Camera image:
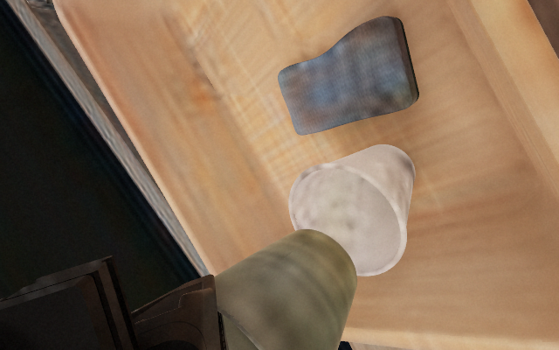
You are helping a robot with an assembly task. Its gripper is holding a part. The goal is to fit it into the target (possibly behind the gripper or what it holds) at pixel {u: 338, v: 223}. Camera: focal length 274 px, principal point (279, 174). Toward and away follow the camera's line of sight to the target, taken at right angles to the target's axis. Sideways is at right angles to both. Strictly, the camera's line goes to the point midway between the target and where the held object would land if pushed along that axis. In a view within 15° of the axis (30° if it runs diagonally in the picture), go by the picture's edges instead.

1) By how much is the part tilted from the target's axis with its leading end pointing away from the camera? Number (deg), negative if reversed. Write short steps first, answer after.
If it were straight, the part would be seen about 50° from end-on
It's seen about 47° from end-on
Its back end leans 50 - 47 = 3° toward the camera, so its leading end points away from the camera
Answer: 3
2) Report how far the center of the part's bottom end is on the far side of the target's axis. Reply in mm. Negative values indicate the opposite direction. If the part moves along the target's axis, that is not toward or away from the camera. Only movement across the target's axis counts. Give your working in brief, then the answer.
Leading end at (318, 264), target at (338, 223)
Gap along the axis ≈ 27.3 mm
Pushed straight in, it lands at (337, 241)
Its miss has a component of 14.7 px away from the camera
Scale that way ≈ 1.03 px/mm
Offset = 14.7 / 1.03 = 14.3 mm
Answer: 14.3
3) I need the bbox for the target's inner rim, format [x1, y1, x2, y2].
[291, 168, 400, 273]
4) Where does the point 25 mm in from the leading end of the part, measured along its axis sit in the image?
(298, 288)
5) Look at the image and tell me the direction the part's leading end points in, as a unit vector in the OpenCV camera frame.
[0.58, -0.33, 0.75]
